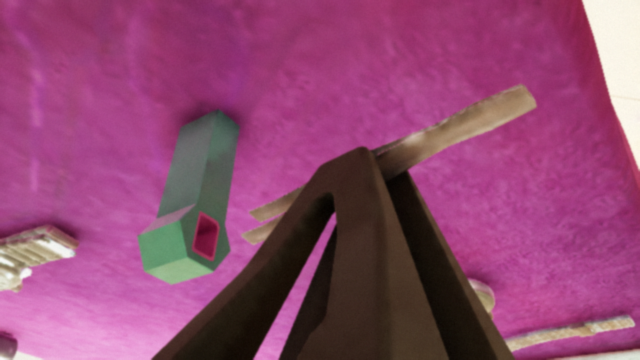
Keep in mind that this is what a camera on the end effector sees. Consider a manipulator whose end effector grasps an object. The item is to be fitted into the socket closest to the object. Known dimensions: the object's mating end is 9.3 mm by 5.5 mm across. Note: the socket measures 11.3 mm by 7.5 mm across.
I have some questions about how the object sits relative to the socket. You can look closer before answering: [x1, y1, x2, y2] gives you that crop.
[170, 160, 350, 340]
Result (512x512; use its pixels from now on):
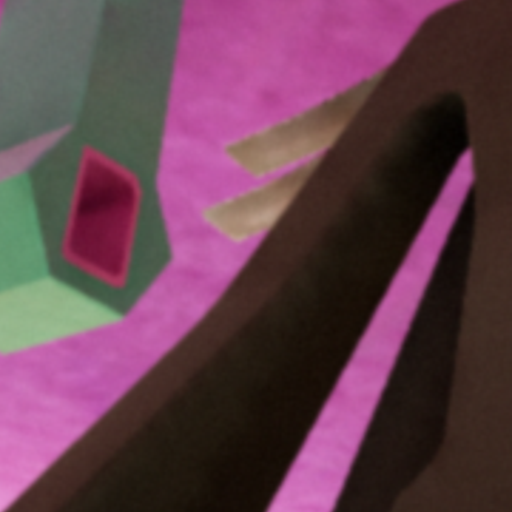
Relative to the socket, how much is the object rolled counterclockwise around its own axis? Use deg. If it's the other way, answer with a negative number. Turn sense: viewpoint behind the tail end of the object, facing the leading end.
-11
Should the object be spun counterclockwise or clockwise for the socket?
Counterclockwise
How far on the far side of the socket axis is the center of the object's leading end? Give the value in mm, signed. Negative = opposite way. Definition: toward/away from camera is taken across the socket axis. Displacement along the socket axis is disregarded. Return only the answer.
-3.1
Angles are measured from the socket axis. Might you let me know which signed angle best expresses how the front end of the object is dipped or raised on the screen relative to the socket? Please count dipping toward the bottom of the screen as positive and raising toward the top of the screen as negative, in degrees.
+6°
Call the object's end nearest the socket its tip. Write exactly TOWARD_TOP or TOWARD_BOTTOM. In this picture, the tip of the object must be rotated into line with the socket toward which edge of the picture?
TOWARD_TOP
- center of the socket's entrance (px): (103, 217)
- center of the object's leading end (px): (227, 195)
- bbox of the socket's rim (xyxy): [67, 154, 137, 280]
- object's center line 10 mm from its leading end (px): (301, 158)
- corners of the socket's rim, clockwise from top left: (87, 154), (137, 186), (120, 280), (67, 250)
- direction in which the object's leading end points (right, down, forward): [-0.76, 0.39, 0.52]
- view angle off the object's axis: 50°
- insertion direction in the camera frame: [-0.81, 0.29, 0.51]
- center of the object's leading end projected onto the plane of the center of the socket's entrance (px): (89, 241)
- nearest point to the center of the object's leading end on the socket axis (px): (240, 170)
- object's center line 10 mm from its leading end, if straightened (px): (307, 168)
